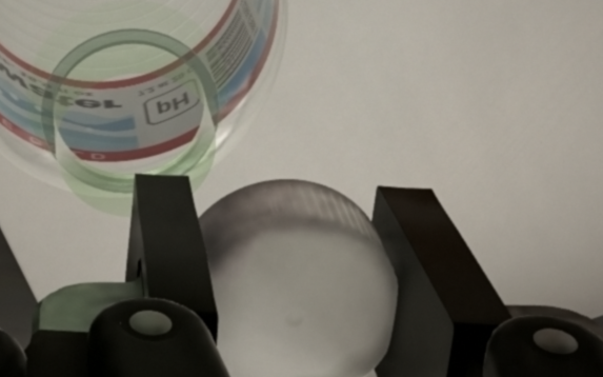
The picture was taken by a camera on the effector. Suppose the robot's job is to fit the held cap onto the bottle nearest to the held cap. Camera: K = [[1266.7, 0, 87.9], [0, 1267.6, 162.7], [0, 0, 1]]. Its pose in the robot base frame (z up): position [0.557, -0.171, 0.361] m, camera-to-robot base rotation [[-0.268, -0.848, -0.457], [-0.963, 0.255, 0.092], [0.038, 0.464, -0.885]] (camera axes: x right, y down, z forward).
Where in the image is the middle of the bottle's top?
(130, 115)

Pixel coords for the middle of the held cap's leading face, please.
(279, 274)

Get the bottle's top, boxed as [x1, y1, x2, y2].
[40, 31, 220, 194]

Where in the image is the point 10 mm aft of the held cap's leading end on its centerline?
(292, 313)

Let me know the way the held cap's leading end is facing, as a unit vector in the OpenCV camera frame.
[-0.01, -0.39, 0.92]

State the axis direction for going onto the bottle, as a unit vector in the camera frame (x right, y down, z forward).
[-0.04, -0.46, 0.88]

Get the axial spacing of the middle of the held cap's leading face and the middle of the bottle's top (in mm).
40.3

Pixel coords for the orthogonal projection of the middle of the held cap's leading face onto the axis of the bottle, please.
(151, 251)

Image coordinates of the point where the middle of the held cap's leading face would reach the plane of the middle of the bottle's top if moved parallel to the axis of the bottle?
(235, 136)

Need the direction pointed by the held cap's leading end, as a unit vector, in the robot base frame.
[-0.08, 0.00, -1.00]

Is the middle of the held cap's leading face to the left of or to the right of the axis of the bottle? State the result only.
right

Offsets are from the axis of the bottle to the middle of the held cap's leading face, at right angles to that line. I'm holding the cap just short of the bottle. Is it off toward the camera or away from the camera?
It's off away from the camera.

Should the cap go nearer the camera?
Yes

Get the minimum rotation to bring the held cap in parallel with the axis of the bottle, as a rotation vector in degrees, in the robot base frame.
[0, -5, 0]

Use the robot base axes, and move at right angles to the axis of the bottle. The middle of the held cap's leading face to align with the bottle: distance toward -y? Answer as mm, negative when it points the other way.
-15.0

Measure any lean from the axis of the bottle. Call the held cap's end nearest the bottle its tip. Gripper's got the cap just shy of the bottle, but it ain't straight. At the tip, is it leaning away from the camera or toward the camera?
Away

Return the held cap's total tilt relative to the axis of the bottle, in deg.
5

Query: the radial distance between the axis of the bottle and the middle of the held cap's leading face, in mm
17.1
